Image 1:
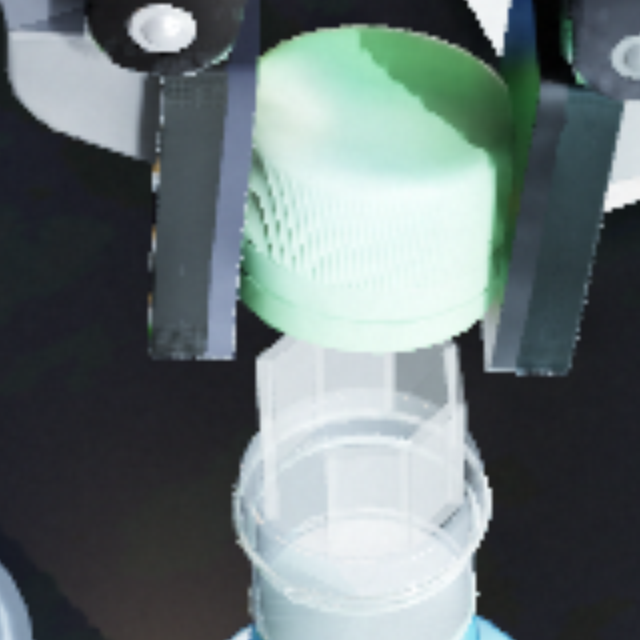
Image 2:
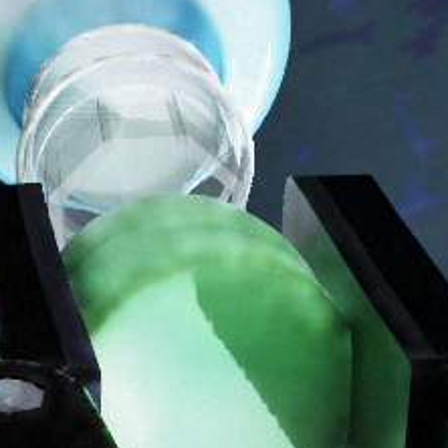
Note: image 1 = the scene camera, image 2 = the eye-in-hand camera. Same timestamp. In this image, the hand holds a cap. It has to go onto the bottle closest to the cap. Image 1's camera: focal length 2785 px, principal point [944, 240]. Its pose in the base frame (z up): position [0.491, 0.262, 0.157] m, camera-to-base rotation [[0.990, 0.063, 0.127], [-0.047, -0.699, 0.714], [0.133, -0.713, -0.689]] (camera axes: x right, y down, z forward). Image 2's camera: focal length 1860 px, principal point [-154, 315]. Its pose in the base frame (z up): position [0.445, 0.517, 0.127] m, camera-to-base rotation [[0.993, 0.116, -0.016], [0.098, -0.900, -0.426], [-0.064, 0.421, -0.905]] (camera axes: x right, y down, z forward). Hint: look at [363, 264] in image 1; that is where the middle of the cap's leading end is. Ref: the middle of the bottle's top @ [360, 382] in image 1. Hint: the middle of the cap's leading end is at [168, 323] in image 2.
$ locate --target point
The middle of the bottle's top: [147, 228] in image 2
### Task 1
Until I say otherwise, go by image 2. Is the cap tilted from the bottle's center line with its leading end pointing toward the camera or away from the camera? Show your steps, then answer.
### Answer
Leading end at [168, 323]
10 mm back along its center line: [190, 362]
If it were straight, that would be at [178, 372]
The difference has a component of 7.3 px toward the camera
At about 10.29 px/mm, that's 7.3 / 10.29 = 0.7 mm
Its rear end leans asin(0.7 / 10) = 4° that way, so its leading end points away from the camera
So: Away
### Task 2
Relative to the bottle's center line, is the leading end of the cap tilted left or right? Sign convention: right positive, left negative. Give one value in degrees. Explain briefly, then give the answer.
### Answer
Leading end at [168, 323]
10 mm back along its center line: [190, 362]
If it were straight, that would be at [178, 372]
The difference has a component of 13.5 px right
At about 11.76 px/mm, that's 13.5 / 11.76 = 1.1 mm
Its rear end leans asin(1.1 / 10) = 6° that way, so its leading end points left
So: -6
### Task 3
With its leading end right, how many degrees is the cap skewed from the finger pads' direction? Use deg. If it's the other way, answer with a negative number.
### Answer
0
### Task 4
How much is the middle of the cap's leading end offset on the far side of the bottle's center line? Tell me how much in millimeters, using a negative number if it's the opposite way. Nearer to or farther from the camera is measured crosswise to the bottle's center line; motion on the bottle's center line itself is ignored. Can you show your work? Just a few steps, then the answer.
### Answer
Image 2: leading end at [168, 323], bottle at [147, 228]
Image 1: leading end at [363, 264], bottle at [360, 382]
Let g be the gap along the axis, d the offset away from image 2's camera, and s the offset to the right in image 2
s ≈ 0.0 mm
In image 2 it looks 8.9 mm out along the axis: 0.39 g + 0.92 d = 8.9
In image 1 it looks 10.8 mm out along the axis: 0.68 g - 0.71 d + 0.18 s = 10.8
Solving: g = 18.0 mm, d = 2.0 mm
So: +2.0
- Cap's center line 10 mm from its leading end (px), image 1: [373, 179]
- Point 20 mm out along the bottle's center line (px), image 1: [358, 235]
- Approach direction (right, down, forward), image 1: [-0.13, 0.71, 0.69]
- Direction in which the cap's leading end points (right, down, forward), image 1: [-0.21, 0.78, 0.60]
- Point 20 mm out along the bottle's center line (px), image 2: [166, 312]
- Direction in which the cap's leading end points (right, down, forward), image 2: [-0.03, -0.33, 0.94]
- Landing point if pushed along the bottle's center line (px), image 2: [151, 247]
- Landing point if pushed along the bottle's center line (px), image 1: [365, 397]
